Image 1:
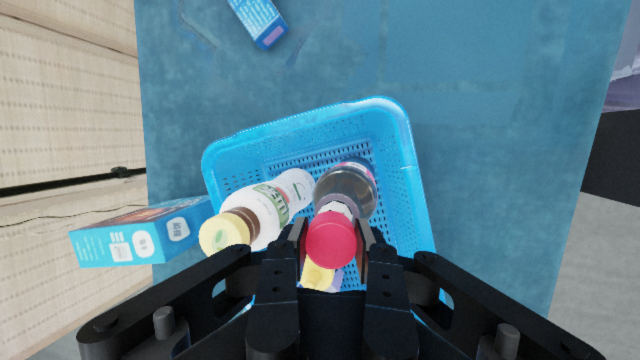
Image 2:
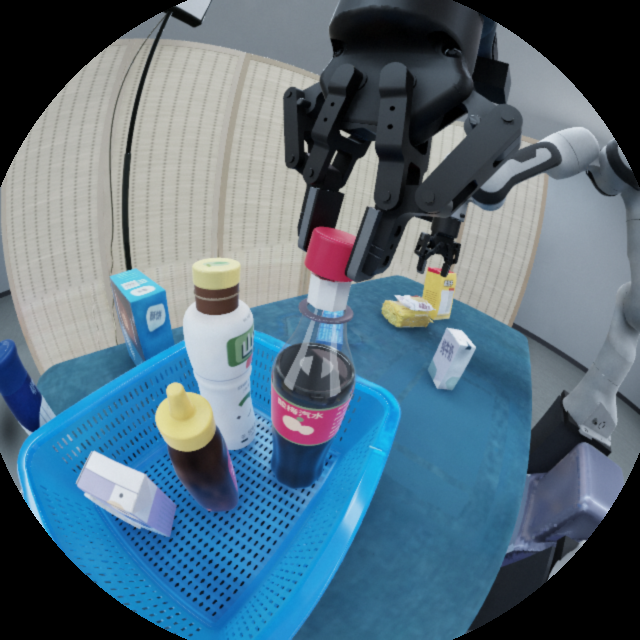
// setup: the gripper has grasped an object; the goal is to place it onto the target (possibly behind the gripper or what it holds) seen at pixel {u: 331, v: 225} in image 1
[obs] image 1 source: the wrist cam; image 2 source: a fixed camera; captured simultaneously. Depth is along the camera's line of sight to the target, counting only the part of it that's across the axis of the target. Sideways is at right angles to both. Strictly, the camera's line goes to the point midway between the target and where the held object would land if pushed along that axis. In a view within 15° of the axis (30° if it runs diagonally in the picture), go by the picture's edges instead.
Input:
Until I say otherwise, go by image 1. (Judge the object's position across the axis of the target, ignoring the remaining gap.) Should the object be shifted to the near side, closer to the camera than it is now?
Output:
Yes
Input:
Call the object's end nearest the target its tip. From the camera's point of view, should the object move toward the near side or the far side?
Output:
Toward the near side.
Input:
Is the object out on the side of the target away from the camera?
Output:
Yes
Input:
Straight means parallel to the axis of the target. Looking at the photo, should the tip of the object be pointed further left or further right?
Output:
It should be pointed further right.
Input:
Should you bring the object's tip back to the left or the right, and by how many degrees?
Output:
The right, 8°
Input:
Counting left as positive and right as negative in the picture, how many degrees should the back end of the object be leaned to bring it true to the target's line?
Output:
8°
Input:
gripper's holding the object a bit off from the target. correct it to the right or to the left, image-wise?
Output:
to the left
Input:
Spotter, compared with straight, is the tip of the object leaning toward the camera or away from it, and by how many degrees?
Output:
Away from the camera, 4°
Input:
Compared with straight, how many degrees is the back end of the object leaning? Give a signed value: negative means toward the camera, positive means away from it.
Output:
-4°
